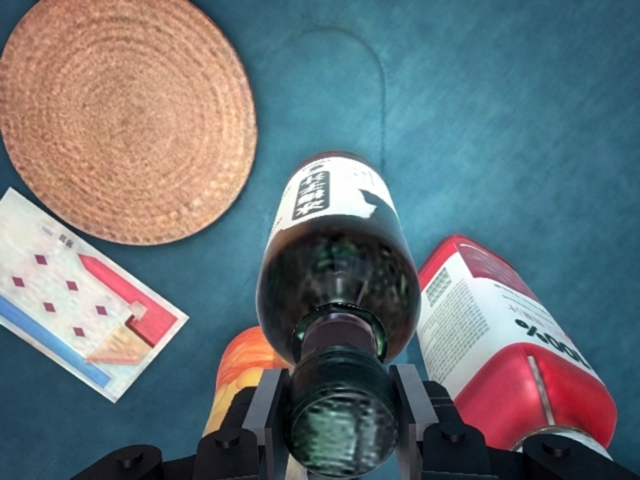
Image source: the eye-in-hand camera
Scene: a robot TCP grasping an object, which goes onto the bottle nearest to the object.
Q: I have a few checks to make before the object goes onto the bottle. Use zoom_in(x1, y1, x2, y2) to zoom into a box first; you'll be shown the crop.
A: zoom_in(210, 230, 420, 440)
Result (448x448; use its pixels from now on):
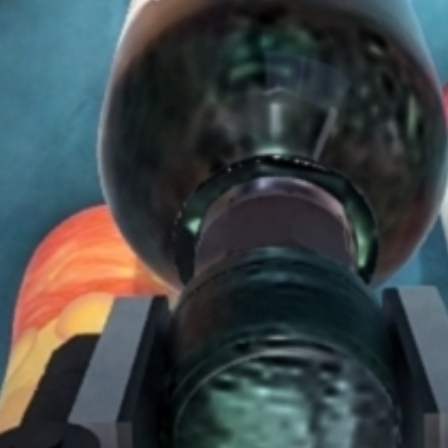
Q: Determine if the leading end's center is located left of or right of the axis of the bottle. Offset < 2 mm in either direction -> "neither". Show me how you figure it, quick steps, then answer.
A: Leading end at x=276, y=341, bottle at x=276, y=313
Gap along the axis ≈ 11.0 mm
Pushed straight on, it lands at x=275, y=293
Its miss has a component of 1.2 px left
Scale that way ≈ 7.14 px/mm
Offset = 1.2 / 7.14 = 0.2 mm
So: neither
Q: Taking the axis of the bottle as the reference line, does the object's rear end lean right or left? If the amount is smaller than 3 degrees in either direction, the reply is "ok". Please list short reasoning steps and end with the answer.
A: Leading end at x=276, y=341
10 mm back along its center line: x=278, y=392
If it were straight, that would be at x=277, y=391
The difference has a component of 0.7 px right
At about 8.19 px/mm, that's 0.7 / 8.19 = 0.1 mm
Its rear end leans asin(0.1 / 10) = 1° that way, so its leading end points left
So: ok
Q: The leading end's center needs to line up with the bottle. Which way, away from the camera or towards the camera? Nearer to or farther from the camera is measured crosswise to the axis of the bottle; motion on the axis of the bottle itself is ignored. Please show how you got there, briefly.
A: Leading end at x=276, y=341, bottle at x=276, y=313
Gap along the axis ≈ 11.0 mm
Pushed straight on, it lands at x=275, y=293
Its miss has a component of 19.7 px towards the camera
Scale that way ≈ 6.09 px/mm
Offset = 19.7 / 6.09 = 3.2 mm
So: Away
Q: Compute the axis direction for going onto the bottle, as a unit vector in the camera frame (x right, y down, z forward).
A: [0.02, -0.34, 0.94]
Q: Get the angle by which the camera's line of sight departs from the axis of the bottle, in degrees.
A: 35
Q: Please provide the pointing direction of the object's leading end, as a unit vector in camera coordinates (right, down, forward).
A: [0.01, -0.35, 0.94]
